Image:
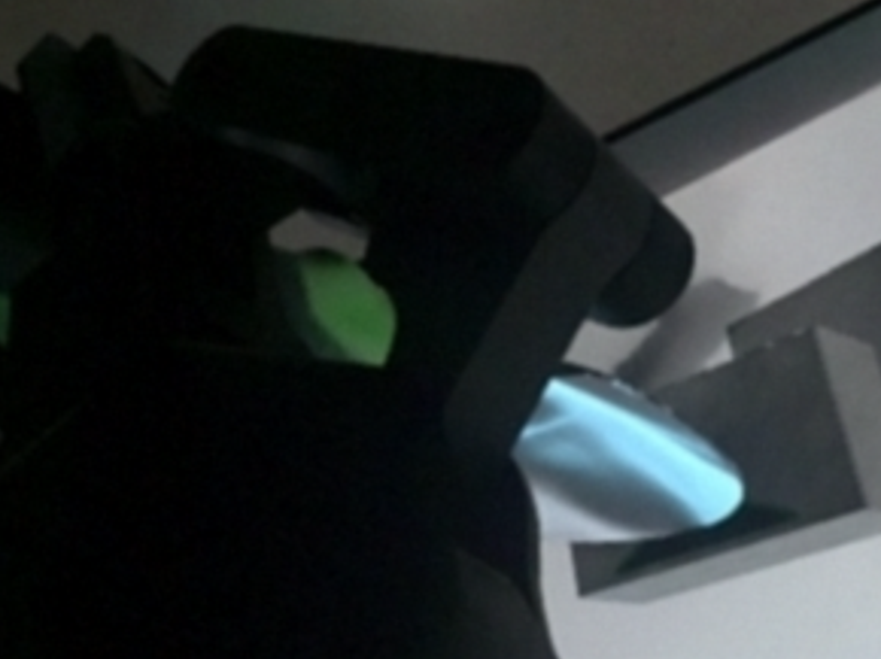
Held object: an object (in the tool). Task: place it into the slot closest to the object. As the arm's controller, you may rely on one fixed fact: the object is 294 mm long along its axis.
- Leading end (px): (689, 527)
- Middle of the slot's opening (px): (699, 530)
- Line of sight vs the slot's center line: 34 degrees
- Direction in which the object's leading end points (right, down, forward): [0.54, 0.46, 0.71]
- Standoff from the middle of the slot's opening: 8.1 mm
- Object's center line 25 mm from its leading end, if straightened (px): (635, 519)
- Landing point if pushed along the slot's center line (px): (705, 530)

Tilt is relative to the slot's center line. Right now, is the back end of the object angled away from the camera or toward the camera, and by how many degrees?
Toward the camera, 10 degrees

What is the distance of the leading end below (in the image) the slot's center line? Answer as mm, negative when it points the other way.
-0.4

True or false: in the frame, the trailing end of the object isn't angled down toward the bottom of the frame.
True

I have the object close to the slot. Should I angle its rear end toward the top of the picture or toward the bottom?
Bottom

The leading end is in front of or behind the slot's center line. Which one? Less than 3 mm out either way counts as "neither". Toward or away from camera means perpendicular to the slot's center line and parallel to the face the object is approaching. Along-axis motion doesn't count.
neither

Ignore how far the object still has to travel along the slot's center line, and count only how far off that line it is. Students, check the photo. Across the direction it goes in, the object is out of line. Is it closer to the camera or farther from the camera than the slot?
Closer
